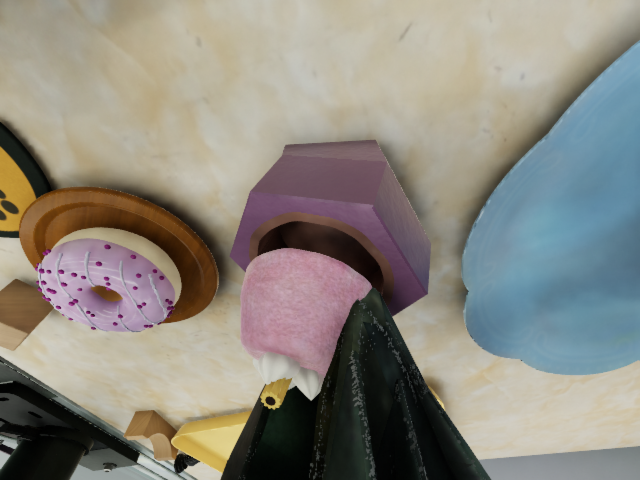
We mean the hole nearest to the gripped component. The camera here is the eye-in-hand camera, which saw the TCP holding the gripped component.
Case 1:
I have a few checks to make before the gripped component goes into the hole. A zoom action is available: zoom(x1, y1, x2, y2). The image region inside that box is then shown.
zoom(120, 100, 500, 480)
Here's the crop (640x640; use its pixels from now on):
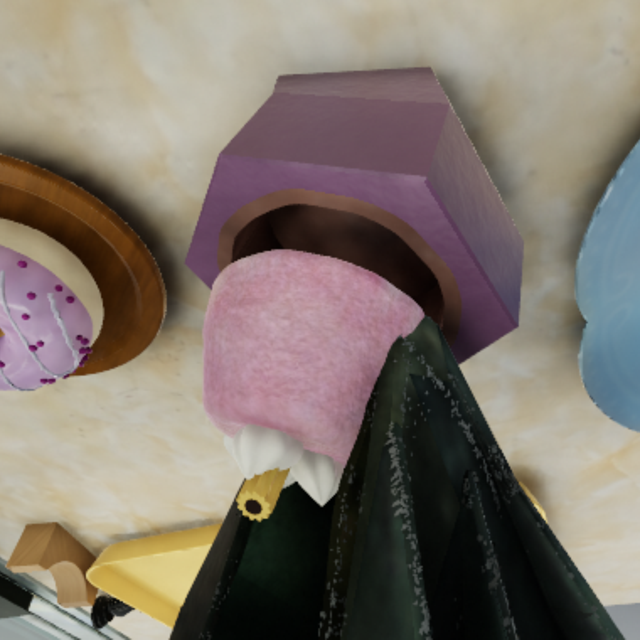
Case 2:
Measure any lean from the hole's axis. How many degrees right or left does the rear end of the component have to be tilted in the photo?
6.7° left.
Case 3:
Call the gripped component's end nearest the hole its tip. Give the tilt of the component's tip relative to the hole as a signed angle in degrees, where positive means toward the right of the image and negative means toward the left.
-6.7°
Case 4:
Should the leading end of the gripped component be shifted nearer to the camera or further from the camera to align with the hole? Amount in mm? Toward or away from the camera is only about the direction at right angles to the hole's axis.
3.2 mm further
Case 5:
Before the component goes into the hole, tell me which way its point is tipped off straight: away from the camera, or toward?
Toward
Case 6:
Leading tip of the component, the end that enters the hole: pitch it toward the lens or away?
Away
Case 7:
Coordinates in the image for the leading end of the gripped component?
[324, 311]
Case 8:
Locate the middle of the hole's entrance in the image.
[333, 293]
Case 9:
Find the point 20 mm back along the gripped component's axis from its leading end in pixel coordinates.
[302, 387]
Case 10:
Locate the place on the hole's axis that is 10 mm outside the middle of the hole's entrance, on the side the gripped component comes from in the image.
[320, 322]
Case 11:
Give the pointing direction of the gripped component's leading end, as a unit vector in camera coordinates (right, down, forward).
[0.23, -0.78, 0.57]
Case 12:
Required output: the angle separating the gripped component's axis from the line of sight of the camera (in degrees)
63.9
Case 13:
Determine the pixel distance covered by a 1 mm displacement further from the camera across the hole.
2.2
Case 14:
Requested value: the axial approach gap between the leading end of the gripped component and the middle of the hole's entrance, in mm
8.7
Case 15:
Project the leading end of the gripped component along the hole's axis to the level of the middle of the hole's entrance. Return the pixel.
[334, 285]
